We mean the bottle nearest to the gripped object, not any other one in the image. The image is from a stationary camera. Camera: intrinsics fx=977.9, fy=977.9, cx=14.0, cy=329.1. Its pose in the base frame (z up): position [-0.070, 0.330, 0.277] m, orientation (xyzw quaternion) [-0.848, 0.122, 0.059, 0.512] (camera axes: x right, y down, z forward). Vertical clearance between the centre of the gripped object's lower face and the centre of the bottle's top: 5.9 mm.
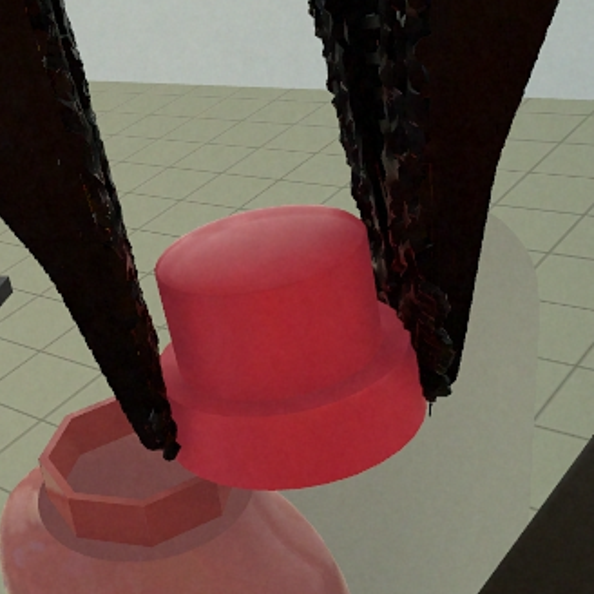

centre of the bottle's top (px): [134, 443]
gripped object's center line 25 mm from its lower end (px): [258, 255]
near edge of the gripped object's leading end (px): [313, 486]
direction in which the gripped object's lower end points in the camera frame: [0.29, 0.87, 0.40]
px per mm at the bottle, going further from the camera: 3.8
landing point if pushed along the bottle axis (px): [294, 445]
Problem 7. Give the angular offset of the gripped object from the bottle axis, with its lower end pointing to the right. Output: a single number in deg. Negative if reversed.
4
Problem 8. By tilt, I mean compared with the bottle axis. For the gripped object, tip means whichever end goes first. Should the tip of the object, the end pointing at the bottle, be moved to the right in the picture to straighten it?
No
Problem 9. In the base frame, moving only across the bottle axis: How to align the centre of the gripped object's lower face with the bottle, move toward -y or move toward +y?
+y
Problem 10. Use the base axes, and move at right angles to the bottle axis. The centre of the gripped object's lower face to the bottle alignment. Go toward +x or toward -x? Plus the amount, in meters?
-x, 0.021 m
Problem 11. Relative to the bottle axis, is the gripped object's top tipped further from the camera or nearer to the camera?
further
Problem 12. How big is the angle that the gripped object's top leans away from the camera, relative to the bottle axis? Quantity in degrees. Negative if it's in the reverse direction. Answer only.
3
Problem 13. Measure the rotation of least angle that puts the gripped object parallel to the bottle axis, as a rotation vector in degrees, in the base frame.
[4, 3, 0]
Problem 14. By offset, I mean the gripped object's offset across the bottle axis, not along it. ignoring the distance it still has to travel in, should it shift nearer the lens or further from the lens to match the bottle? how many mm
further from the lens, 6 mm
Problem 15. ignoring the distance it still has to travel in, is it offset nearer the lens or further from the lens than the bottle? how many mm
nearer the lens, 6 mm
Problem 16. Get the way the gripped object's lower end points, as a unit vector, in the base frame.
[0.05, -0.07, -1.00]
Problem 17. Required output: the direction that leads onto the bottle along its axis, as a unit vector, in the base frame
[0.00, 0.00, -1.00]
